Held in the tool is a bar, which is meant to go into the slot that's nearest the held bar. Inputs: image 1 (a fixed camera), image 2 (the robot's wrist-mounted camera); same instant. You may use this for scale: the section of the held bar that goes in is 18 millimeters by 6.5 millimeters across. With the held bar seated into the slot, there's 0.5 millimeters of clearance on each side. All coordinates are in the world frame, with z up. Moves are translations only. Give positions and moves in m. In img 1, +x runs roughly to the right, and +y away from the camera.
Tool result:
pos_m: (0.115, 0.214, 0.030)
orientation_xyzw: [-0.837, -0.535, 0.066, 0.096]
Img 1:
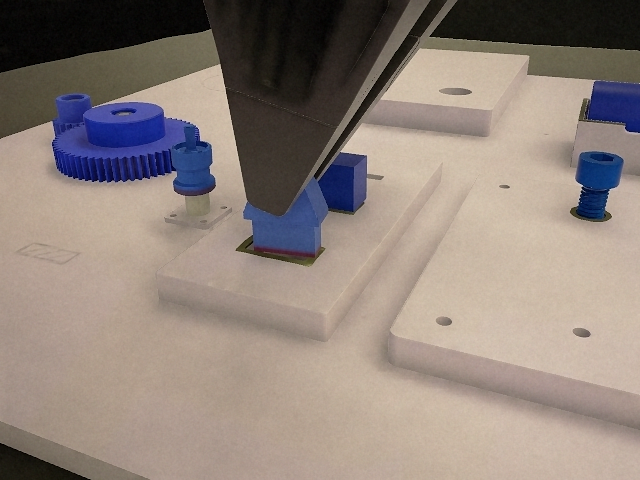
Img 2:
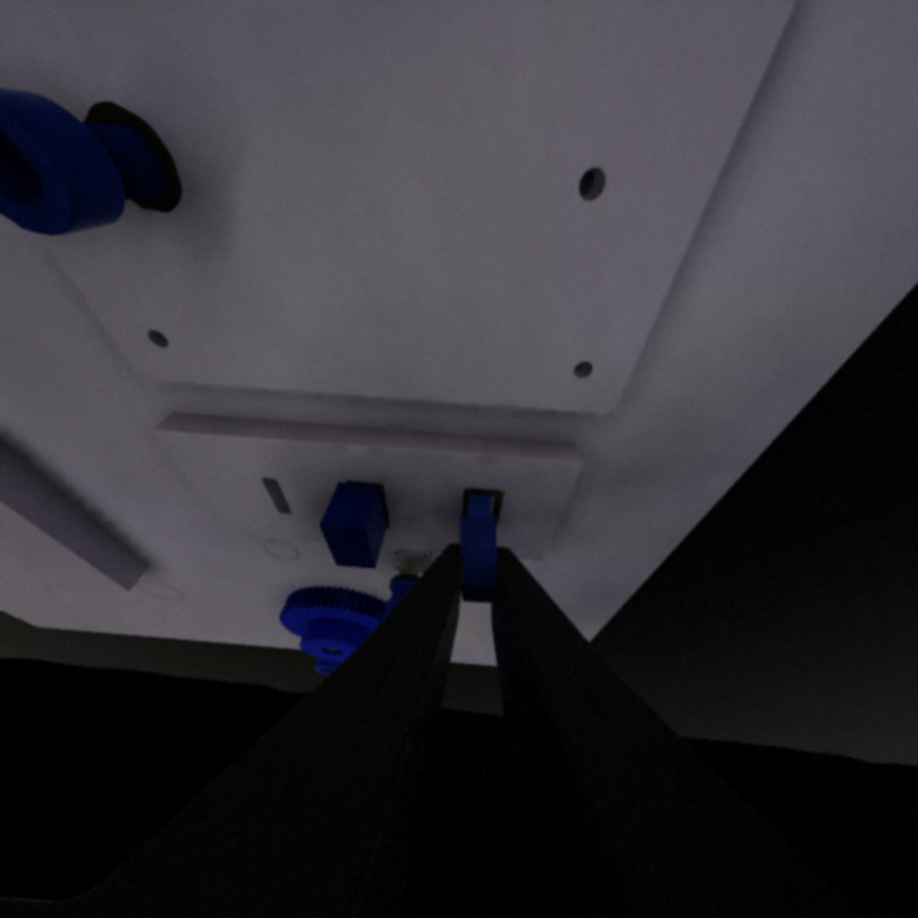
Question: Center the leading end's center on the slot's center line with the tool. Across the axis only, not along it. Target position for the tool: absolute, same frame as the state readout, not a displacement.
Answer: (0.113, 0.215, 0.030)
